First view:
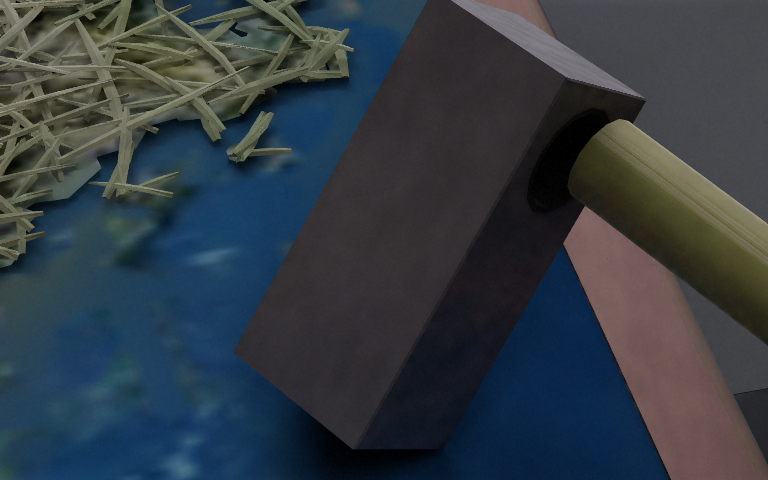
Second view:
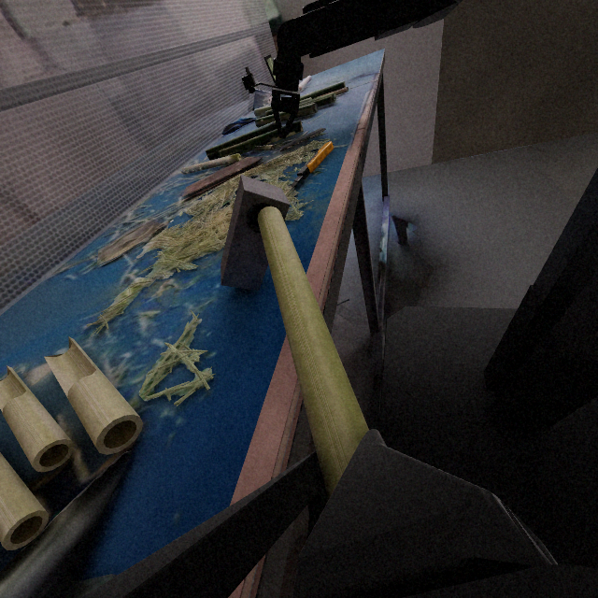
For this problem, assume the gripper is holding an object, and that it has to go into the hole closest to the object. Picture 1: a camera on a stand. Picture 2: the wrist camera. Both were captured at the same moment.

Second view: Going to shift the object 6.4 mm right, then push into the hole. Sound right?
Not yet. That move goes the wrong way. Tilt the object's rear end 3° to the near side, pivoting on its leading end. Move the object 6.4 mm left. Then slide it straight in.
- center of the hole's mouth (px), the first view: (568, 161)
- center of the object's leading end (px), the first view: (599, 157)
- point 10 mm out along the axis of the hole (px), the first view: (601, 183)
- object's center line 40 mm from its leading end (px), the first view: (729, 255)
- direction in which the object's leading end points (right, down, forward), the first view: [-0.69, -0.57, 0.45]
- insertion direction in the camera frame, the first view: [-0.70, -0.52, 0.48]
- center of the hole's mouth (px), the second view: (262, 218)
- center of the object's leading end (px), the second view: (269, 218)
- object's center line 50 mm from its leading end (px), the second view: (280, 250)
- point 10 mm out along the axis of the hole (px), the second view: (263, 223)
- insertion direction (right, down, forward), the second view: [-0.23, -0.66, 0.71]
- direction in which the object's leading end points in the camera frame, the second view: [-0.24, -0.70, 0.68]
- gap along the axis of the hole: 3.9 mm
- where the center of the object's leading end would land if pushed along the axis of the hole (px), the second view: (269, 216)
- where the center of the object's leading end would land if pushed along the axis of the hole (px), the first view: (587, 149)
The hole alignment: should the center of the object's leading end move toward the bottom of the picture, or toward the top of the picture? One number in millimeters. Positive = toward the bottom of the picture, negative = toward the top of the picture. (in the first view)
4.6
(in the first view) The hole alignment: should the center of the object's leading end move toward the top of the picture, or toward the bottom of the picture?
down
